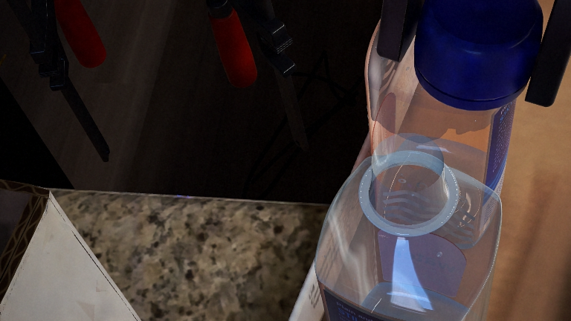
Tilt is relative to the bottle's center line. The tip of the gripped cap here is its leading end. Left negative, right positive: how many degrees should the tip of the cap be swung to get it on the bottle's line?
5°

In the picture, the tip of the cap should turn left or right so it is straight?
right

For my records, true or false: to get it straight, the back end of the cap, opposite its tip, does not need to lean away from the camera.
True

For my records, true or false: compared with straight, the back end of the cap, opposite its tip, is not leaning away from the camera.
False

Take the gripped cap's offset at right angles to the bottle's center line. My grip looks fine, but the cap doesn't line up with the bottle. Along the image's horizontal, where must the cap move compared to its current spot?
To the left of it.

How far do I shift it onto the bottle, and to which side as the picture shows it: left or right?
17.1 mm to the left
